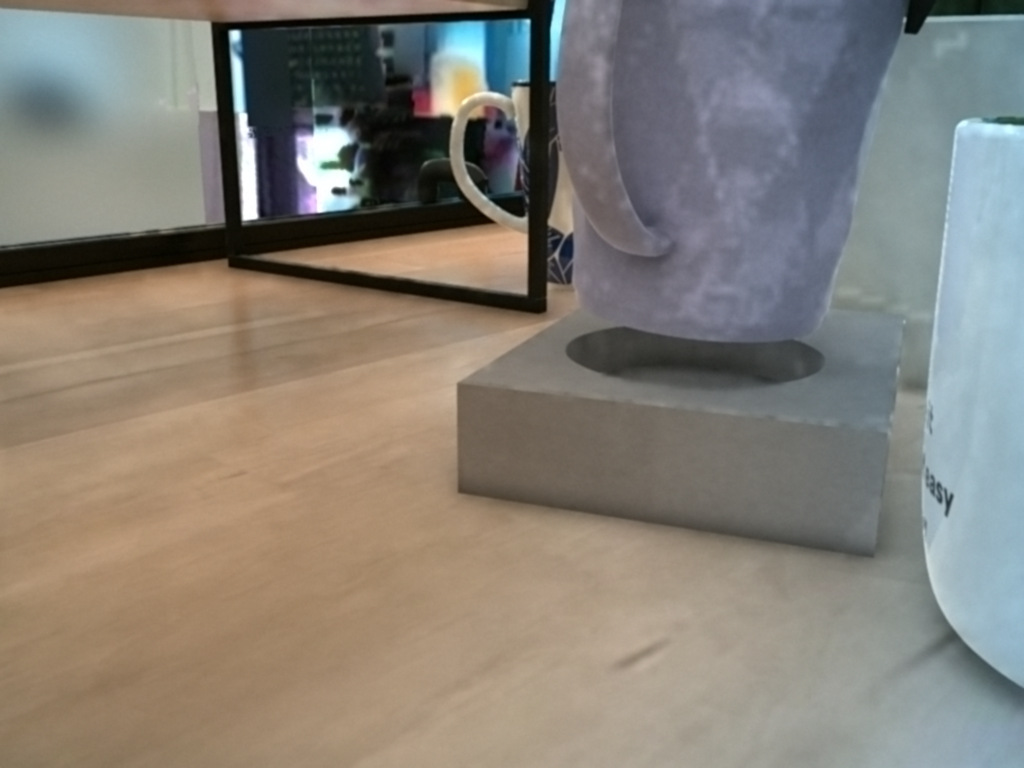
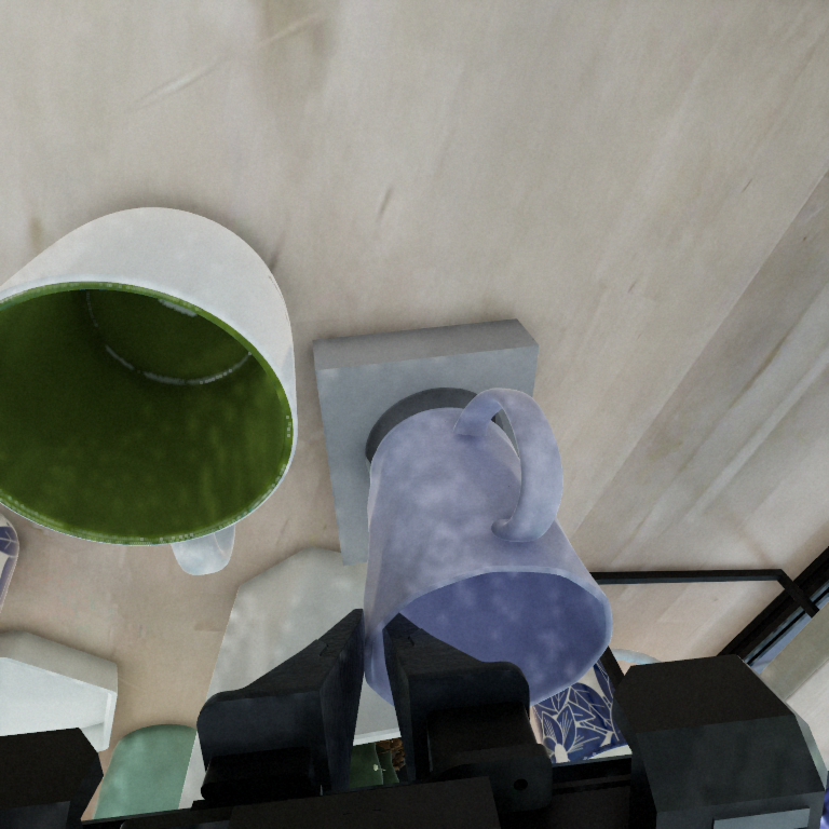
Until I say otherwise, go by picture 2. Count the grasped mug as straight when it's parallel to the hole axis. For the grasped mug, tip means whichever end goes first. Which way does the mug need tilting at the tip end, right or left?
Left
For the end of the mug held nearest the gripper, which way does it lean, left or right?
left
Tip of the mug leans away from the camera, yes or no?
Yes
